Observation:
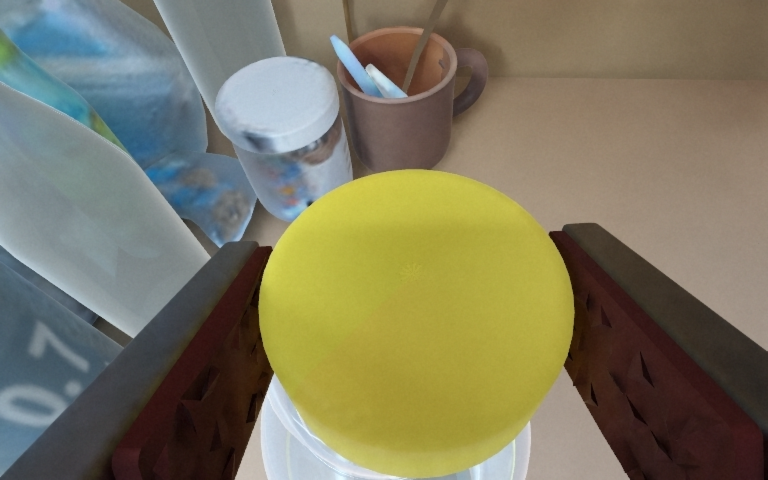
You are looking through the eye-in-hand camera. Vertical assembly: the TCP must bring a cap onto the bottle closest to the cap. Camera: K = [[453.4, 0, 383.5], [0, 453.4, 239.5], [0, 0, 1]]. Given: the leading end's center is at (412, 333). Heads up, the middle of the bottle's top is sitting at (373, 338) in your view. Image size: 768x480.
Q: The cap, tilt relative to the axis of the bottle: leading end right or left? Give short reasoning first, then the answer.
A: Leading end at (412, 333)
10 mm back along its center line: (412, 302)
If it were straight, that would be at (411, 305)
The difference has a component of 2.4 px right
At about 7.33 px/mm, that's 2.4 / 7.33 = 0.3 mm
Its tail end leans asin(0.3 / 10) = 2° that way, so its leading end points left
Answer: Left

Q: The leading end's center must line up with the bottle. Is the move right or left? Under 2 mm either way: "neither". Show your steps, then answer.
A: Leading end at (412, 333), bottle at (373, 338)
Gap along the axis ≈ 2.8 mm
Pushed straight on, it lands at (413, 339)
Its miss has a component of 38.7 px right
Scale that way ≈ 6.24 px/mm
Offset = 38.7 / 6.24 = 6.2 mm
Answer: Left

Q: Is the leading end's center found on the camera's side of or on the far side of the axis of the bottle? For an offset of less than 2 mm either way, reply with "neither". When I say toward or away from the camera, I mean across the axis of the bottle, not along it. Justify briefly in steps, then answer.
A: Leading end at (412, 333), bottle at (373, 338)
Gap along the axis ≈ 2.8 mm
Pushed straight on, it lands at (413, 339)
Its miss has a component of 7.1 px towards the camera
Scale that way ≈ 5.97 px/mm
Offset = 7.1 / 5.97 = 1.2 mm
Answer: neither

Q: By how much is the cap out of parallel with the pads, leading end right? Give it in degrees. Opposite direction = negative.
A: -1

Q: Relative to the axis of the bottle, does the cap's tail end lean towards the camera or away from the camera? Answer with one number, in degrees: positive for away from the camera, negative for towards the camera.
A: 3

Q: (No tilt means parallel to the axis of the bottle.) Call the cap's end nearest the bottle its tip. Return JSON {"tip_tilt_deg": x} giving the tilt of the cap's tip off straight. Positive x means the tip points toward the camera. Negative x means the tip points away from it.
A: {"tip_tilt_deg": 3}

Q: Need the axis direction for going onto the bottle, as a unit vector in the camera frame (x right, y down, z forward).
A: [0.08, 0.54, 0.84]

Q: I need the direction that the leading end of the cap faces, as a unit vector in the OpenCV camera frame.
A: [0.05, 0.59, 0.81]

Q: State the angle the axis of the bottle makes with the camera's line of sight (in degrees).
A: 21

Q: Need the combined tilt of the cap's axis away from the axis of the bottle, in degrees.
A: 3
